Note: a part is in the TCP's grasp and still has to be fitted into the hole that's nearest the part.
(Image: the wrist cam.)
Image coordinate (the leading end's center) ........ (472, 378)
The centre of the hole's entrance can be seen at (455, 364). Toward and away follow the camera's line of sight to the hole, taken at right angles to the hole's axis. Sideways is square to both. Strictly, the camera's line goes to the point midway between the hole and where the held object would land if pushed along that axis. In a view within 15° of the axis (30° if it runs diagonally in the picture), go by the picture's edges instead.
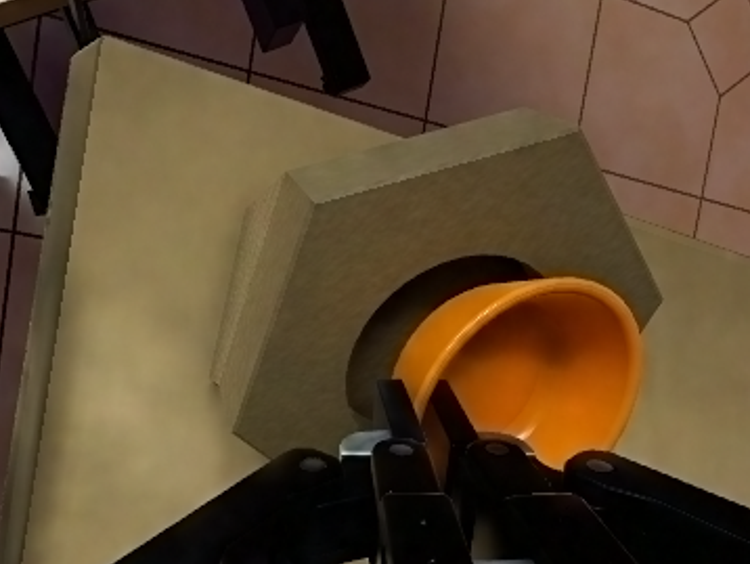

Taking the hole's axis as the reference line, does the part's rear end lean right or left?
right

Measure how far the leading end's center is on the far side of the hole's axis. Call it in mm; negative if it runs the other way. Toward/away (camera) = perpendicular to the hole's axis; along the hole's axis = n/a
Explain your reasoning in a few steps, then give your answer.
Leading end at (472, 378), hole at (455, 364)
Gap along the axis ≈ 6.2 mm
Pushed straight in, it lands at (462, 367)
Its miss has a component of 6.9 px away from the camera
Scale that way ≈ 2.31 px/mm
Offset = 6.9 / 2.31 = 3.0 mm
Answer: 3.0
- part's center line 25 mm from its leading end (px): (525, 413)
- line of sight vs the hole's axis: 43°
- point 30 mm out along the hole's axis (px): (504, 420)
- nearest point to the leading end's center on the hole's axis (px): (464, 375)
